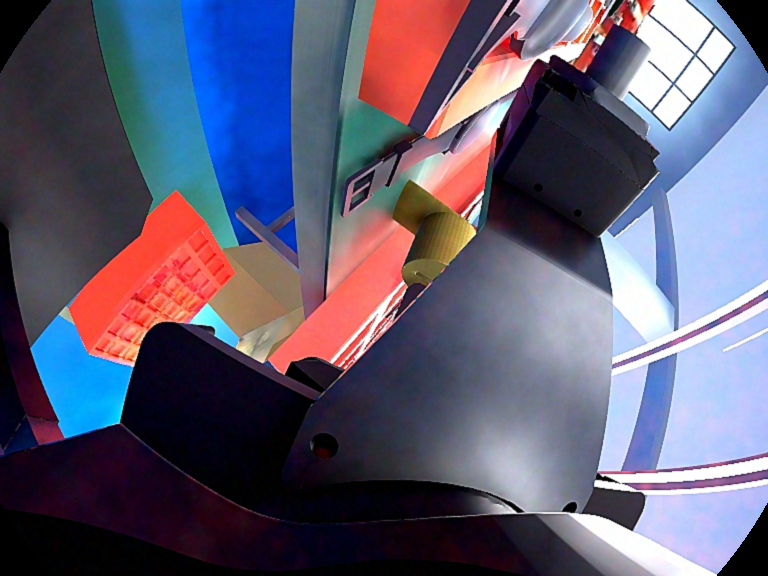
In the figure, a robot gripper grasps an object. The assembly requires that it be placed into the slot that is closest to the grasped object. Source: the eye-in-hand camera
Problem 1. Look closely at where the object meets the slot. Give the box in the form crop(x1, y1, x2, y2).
crop(370, 220, 470, 320)
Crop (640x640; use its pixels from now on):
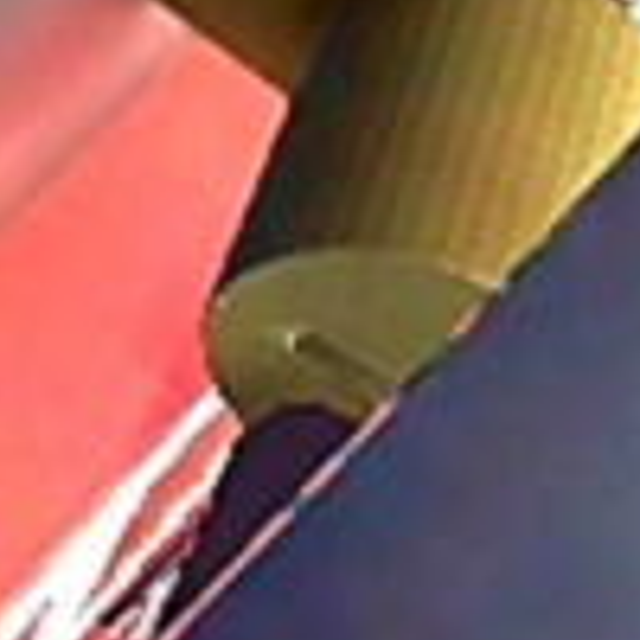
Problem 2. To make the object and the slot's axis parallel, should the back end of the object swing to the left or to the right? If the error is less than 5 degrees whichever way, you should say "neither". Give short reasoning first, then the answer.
Leading end at (362, 432)
10 mm back along its center line: (330, 528)
If it were straight, that would be at (329, 528)
The difference has a component of 1.2 px to the right
At about 12.19 px/mm, that's 1.2 / 12.19 = 0.1 mm
Its back end leans asin(0.1 / 10) = 1° that way, so its leading end points to the left
=> neither
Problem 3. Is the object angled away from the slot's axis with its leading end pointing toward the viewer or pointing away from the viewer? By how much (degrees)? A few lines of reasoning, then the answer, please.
Leading end at (362, 432)
10 mm back along its center line: (330, 528)
If it were straight, that would be at (329, 528)
The difference has a component of 0.7 px toward the viewer
At about 6.17 px/mm, that's 0.7 / 6.17 = 0.1 mm
Its back end leans asin(0.1 / 10) = 1° that way, so its leading end points away from the viewer
=> away, 1 degree
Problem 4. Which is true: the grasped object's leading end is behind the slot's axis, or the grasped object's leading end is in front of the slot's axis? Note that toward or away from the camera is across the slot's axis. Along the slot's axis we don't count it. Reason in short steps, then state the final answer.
Leading end at (362, 432), slot at (402, 395)
Gap along the axis ≈ 3.2 mm
Pushed straight in, it lands at (372, 402)
Its miss has a component of 15.8 px away from the viewer
Scale that way ≈ 6.66 px/mm
Offset = 15.8 / 6.66 = 2.4 mm
=> behind
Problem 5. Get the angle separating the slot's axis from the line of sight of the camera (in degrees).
55 degrees
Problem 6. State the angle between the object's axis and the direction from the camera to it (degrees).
56 degrees
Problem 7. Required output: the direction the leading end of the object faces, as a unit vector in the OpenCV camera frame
[0.33, -0.79, 0.52]
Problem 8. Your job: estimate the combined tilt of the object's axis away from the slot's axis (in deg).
1 degree
